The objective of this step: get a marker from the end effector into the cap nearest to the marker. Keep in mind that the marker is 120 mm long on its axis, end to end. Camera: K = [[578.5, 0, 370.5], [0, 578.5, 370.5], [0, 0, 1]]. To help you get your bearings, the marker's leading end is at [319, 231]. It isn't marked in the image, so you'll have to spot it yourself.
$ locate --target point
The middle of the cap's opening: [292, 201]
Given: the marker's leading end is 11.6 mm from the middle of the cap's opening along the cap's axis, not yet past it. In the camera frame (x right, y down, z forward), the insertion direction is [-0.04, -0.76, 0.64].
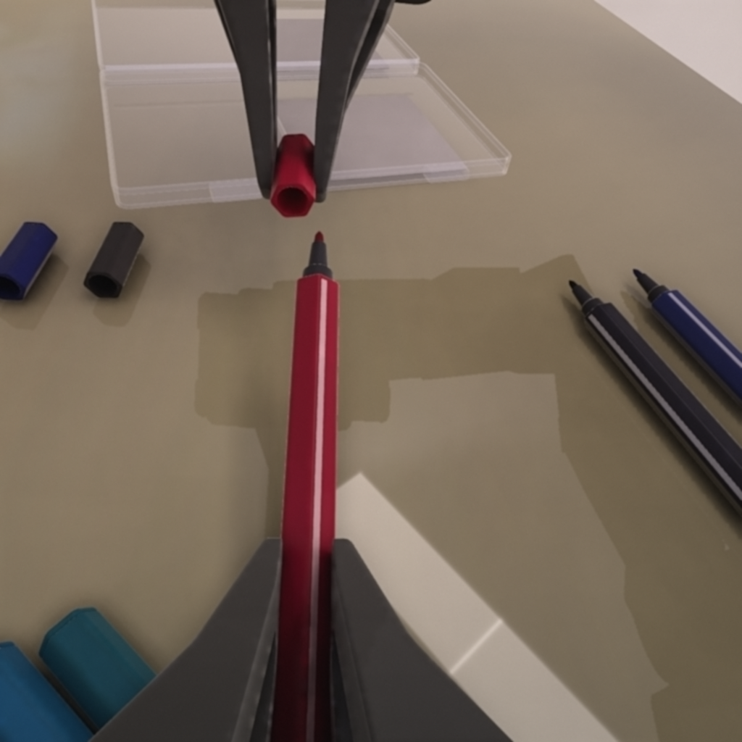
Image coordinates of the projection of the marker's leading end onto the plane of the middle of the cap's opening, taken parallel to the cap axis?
[320, 204]

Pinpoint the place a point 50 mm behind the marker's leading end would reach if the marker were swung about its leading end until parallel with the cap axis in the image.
[315, 387]

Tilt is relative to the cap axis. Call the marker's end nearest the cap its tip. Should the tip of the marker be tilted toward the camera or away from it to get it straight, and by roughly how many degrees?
Away from the camera, 11°

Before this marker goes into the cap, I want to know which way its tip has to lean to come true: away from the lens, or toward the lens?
Away from the lens

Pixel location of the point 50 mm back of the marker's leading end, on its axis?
[312, 413]
